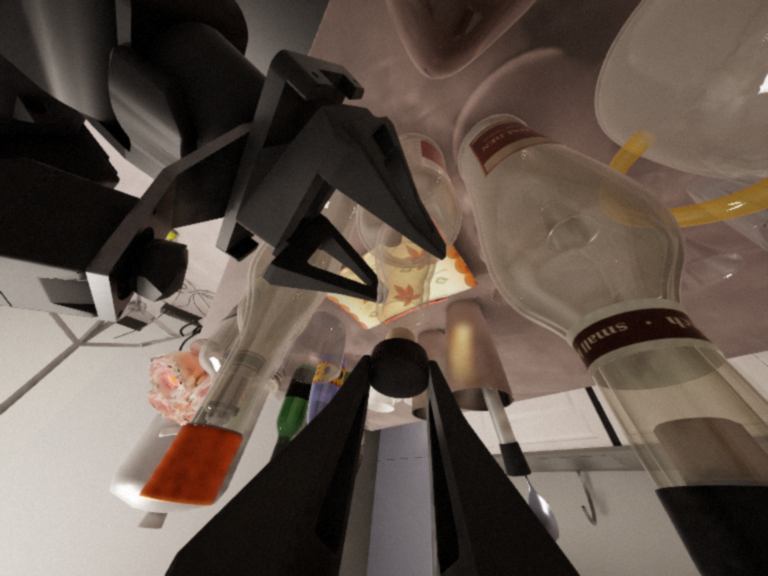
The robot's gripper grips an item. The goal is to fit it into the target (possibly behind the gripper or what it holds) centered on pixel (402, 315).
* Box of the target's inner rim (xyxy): [381, 301, 423, 327]
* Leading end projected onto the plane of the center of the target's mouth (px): (401, 323)

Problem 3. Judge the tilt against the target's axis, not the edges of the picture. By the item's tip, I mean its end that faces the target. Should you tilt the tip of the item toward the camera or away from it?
toward

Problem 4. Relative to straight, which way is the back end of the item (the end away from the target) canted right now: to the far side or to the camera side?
Camera side
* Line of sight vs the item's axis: 44 degrees
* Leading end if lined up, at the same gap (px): (401, 329)
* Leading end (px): (400, 336)

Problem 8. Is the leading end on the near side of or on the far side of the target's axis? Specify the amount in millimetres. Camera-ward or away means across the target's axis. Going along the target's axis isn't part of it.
Far side, 7 mm

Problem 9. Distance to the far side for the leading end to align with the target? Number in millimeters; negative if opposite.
-7
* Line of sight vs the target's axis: 52 degrees
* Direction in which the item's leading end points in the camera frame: [0.11, -0.52, 0.85]
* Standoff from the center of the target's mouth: 9 mm
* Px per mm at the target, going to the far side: 1.1
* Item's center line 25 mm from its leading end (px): (398, 376)
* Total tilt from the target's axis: 14 degrees
